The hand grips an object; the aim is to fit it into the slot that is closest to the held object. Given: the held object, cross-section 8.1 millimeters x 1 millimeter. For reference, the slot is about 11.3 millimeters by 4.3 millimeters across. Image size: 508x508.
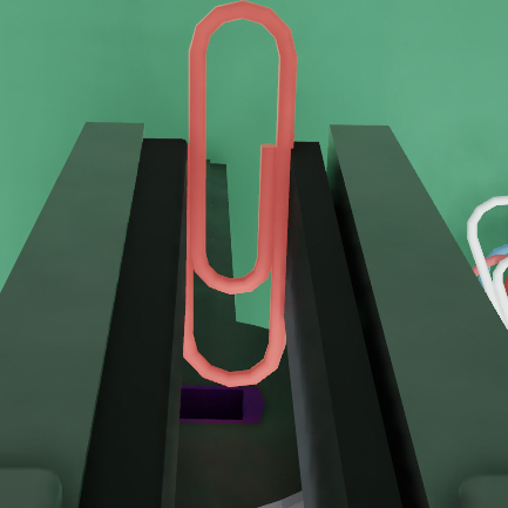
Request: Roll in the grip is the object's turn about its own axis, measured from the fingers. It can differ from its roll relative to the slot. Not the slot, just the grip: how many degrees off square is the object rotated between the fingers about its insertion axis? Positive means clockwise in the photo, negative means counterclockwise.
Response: 13°
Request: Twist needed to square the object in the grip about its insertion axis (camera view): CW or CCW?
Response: CCW
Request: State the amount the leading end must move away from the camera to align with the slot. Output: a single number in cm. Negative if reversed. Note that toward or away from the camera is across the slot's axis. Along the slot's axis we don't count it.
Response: 0.3
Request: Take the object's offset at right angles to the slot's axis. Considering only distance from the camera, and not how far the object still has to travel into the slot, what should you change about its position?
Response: Move it farther from the camera
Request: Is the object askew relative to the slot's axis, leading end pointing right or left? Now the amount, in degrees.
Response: 1 degree left
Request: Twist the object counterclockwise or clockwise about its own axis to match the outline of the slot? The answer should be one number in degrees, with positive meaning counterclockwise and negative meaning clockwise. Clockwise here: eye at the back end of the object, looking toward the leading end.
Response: 12
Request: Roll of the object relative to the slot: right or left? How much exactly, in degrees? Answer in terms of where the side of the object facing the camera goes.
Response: 12 degrees left
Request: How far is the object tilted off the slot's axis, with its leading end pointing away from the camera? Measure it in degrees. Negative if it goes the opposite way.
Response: -6
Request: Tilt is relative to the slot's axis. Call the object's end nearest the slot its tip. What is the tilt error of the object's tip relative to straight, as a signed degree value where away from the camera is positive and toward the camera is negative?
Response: -6°
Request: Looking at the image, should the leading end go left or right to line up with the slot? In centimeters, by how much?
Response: 0.4 cm left
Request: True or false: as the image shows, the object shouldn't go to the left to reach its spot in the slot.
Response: False
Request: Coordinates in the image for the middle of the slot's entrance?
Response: (173, 403)
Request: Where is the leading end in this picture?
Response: (229, 387)
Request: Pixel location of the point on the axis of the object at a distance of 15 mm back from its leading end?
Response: (233, 188)
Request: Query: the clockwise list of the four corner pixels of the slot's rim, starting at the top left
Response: (103, 386), (248, 389), (248, 420), (96, 416)
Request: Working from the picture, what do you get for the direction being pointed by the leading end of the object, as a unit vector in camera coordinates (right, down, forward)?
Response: [0.00, 0.95, 0.32]
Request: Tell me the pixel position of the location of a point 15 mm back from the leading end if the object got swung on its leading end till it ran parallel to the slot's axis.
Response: (231, 194)
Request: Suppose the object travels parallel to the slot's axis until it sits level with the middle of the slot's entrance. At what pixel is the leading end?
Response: (229, 426)
